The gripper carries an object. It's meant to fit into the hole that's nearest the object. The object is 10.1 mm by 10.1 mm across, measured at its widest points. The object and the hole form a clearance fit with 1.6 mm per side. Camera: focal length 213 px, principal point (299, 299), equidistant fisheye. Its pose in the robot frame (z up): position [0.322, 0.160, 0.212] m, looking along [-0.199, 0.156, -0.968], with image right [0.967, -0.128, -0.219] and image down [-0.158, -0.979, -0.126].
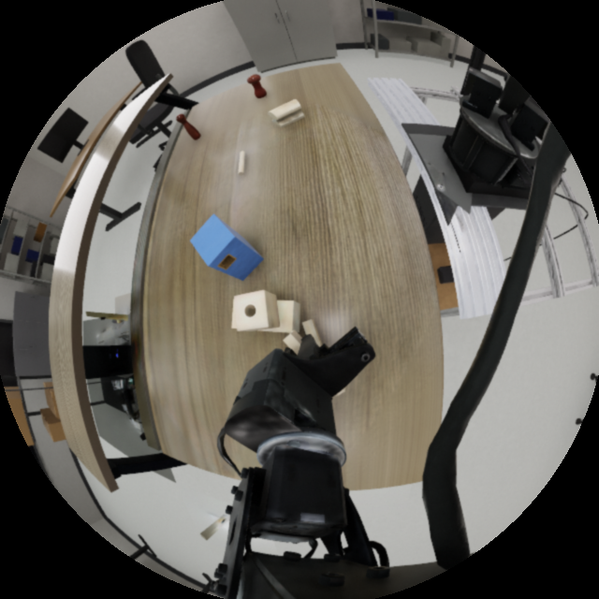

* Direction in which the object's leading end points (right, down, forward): [-0.67, -0.74, 0.04]
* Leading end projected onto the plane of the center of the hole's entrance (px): (229, 265)
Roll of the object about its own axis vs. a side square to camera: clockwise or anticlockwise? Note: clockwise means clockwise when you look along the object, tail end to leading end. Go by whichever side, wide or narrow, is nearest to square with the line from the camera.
Anticlockwise
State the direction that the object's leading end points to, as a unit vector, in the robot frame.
[-0.54, 0.82, 0.20]
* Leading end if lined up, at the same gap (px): (288, 333)
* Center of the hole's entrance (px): (227, 262)
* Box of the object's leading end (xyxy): [282, 329, 294, 340]
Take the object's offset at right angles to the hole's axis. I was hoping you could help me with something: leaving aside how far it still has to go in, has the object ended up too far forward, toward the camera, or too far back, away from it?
back
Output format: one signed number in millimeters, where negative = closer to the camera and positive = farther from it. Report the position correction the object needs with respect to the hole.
-7.1
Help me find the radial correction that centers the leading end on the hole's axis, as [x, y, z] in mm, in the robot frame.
[1.6, 1.1, 6.9]
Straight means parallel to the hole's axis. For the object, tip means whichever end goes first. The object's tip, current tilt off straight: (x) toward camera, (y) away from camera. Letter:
x
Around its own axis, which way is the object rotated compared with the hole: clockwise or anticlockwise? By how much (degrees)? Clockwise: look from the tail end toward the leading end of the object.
Can't tell exactly from this view: probably between 5° anticlockwise and 44° anticlockwise. A closer look or another angle would help.
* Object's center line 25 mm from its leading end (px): (308, 356)
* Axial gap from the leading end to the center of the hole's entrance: 88.6 mm
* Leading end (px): (288, 334)
